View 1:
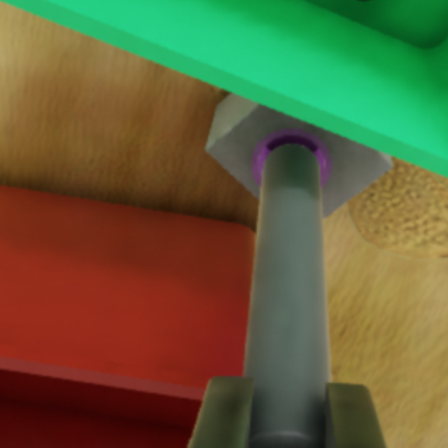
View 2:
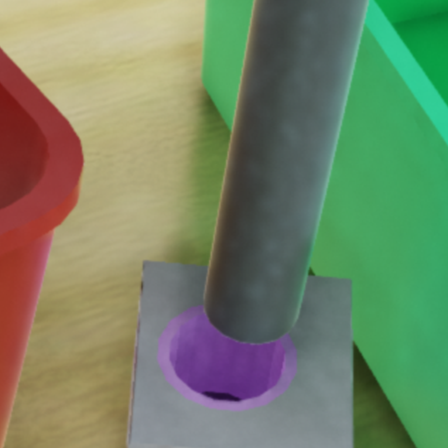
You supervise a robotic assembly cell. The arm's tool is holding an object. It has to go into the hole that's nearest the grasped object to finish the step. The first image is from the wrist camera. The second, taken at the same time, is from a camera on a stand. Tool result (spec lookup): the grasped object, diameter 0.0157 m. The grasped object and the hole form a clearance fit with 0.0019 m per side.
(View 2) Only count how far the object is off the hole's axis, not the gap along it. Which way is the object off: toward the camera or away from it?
Away from the camera, 3 mm.
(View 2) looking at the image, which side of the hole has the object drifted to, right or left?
right
